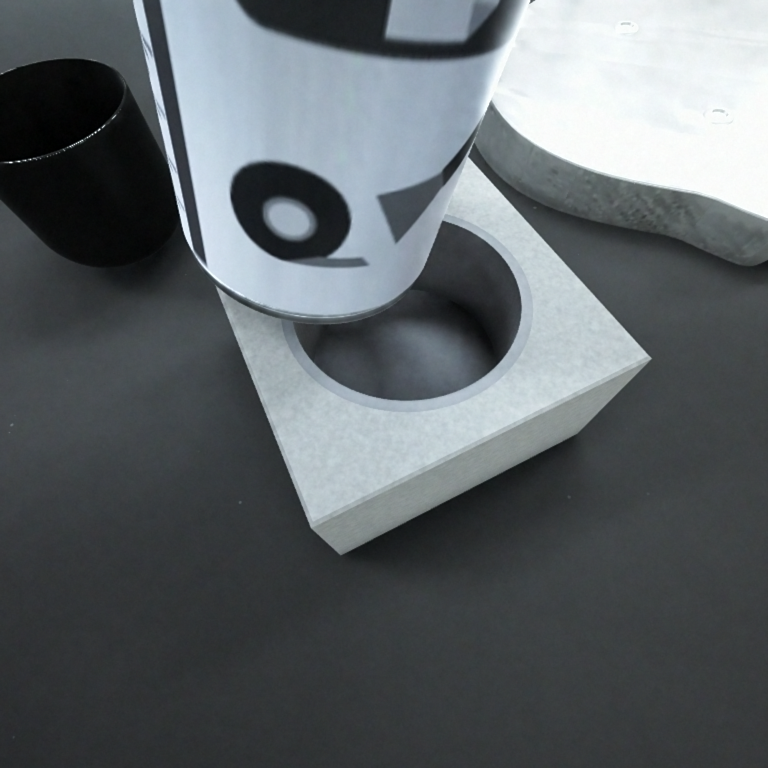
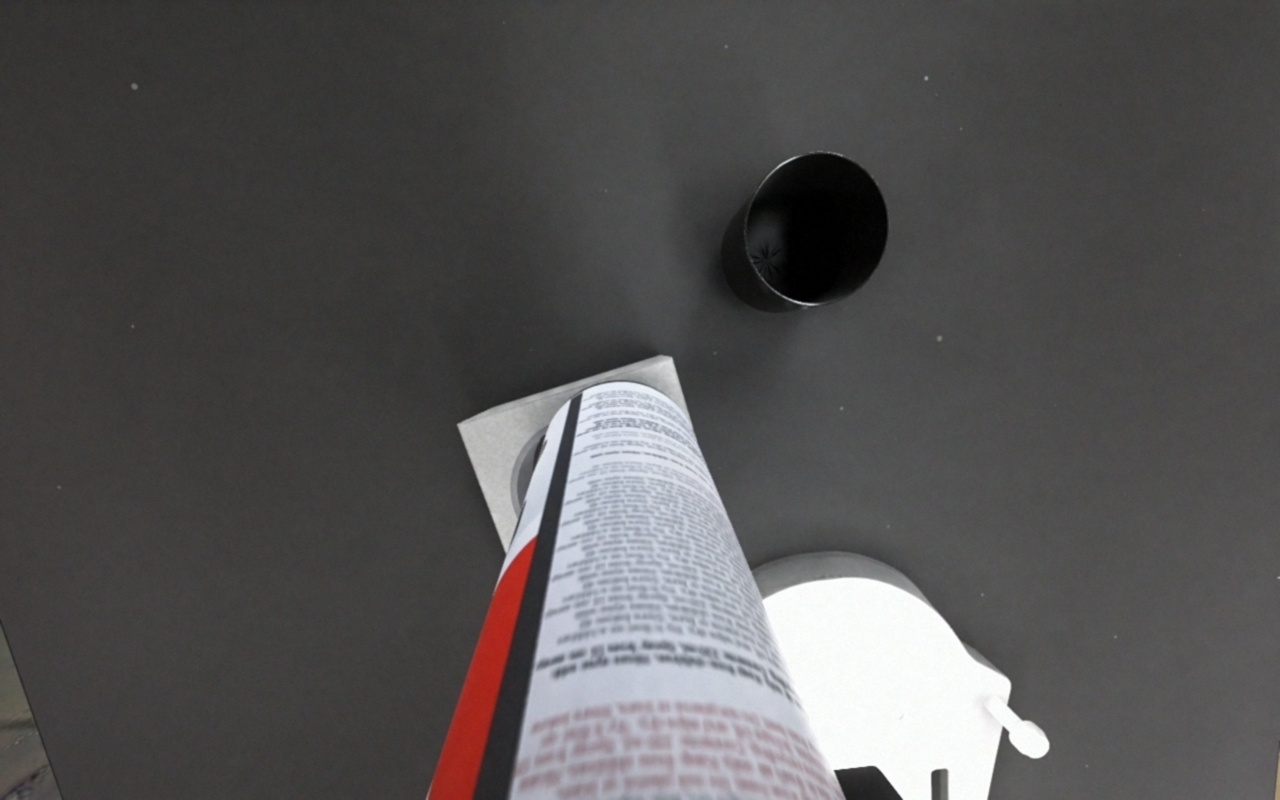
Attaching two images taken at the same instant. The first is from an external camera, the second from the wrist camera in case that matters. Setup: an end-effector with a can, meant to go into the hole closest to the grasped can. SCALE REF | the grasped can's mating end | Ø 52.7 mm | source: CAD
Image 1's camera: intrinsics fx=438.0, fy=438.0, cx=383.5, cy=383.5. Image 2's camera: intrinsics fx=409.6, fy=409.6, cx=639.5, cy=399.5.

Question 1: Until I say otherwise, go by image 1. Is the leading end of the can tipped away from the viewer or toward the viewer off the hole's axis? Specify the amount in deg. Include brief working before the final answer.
If it were straight, the can would be seen about 47° from end-on
It's seen about 49° from end-on
Its rear end leans 49 - 47 = 2° away from the viewer, so its leading end points toward the viewer
Answer: 2° toward
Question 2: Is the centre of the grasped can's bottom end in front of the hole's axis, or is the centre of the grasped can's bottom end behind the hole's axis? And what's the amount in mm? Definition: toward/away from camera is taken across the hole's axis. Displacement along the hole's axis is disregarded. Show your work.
Image 1: leading end at (311, 234), hole at (405, 297)
Image 2: leading end at (619, 447), hole at (586, 489)
Let g be the gap along the axis, d the offset away from image 1's camera, and s the offset to the right in image 1
s ≈ -19.7 mm
In image 1 it looks 13.9 mm out along the axis: 0.62 g + 0.77 d + 0.12 s = 13.9
In image 2 it looks 8.2 mm across the axis (right is positive): 0.98 d + 0.21 s = 8.2
Solving: g = 10.6 mm, d = 12.6 mm
Answer: 12.6 mm behind
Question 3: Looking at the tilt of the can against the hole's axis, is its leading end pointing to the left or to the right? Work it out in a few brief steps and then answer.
Leading end at (311, 234)
30 mm back along its center line: (324, 94)
If it were straight, that would be at (278, 95)
The difference has a component of 45.1 px to the right
At about 6.02 px/mm, that's 45.1 / 6.02 = 7.5 mm
Its rear end leans asin(7.5 / 30) = 14° that way, so its leading end points to the left
Answer: left
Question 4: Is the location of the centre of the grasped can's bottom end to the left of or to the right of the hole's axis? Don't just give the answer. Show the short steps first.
Leading end at (311, 234), hole at (405, 297)
Gap along the axis ≈ 10.5 mm
Pushed straight in, it lands at (319, 266)
Its miss has a component of 81.8 px to the left
Scale that way ≈ 4.15 px/mm
Offset = 81.8 / 4.15 = 19.7 mm
Answer: left
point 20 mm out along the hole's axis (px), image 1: (406, 232)
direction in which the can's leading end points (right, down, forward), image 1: [-0.21, 0.50, 0.84]
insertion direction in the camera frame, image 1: [0.03, 0.46, 0.89]
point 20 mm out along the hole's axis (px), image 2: (581, 508)
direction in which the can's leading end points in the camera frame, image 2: [-0.06, -0.37, 0.93]
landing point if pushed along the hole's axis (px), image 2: (619, 440)
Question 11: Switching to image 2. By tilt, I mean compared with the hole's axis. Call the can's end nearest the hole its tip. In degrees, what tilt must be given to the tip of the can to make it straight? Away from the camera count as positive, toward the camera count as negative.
+14°
